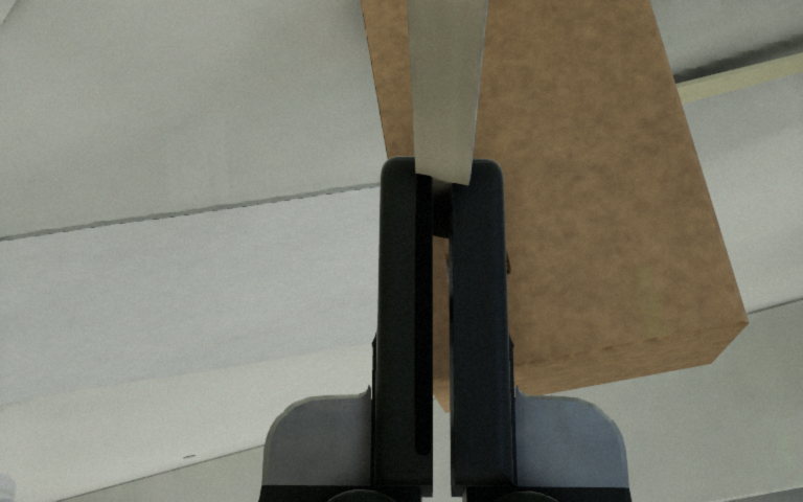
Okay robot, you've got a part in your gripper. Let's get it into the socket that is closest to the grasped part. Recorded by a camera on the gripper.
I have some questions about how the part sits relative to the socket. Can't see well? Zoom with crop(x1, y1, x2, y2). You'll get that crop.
crop(300, 130, 550, 380)
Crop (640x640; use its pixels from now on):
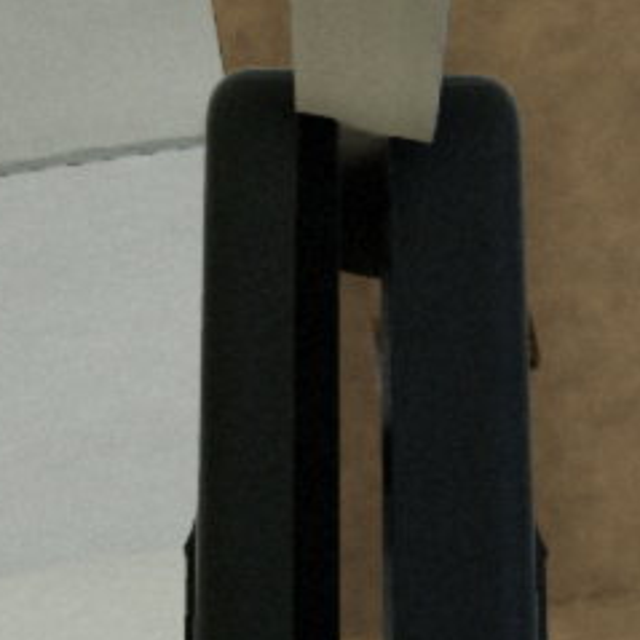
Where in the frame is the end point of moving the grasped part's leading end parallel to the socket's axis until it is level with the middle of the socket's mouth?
(400, 387)
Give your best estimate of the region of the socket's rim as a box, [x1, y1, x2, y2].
[363, 286, 542, 399]
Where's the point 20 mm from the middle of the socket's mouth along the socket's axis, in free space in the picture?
(429, 236)
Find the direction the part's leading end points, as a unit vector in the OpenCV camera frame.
[0.03, 0.32, 0.95]
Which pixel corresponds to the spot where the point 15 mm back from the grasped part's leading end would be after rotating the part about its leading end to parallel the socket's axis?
(331, 163)
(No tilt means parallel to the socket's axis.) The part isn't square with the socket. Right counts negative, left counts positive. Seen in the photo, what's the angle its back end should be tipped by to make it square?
6°
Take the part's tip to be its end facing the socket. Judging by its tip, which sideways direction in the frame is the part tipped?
Left
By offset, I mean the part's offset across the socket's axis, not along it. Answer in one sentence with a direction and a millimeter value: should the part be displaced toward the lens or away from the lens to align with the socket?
It should be displaced 2.1 mm away from the lens.
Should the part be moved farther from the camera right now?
Yes
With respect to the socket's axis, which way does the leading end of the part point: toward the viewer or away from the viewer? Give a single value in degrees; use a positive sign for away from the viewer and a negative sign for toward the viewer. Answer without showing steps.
+2
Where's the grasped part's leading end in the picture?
(362, 265)
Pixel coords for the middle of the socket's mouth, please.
(452, 342)
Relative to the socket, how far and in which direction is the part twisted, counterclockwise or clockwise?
It's twisted 22° clockwise.
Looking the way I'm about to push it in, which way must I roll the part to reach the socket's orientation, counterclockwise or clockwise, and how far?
Counterclockwise, 22°.
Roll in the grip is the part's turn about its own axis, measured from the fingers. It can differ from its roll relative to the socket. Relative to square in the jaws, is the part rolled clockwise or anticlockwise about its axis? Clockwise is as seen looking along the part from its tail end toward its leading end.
clockwise
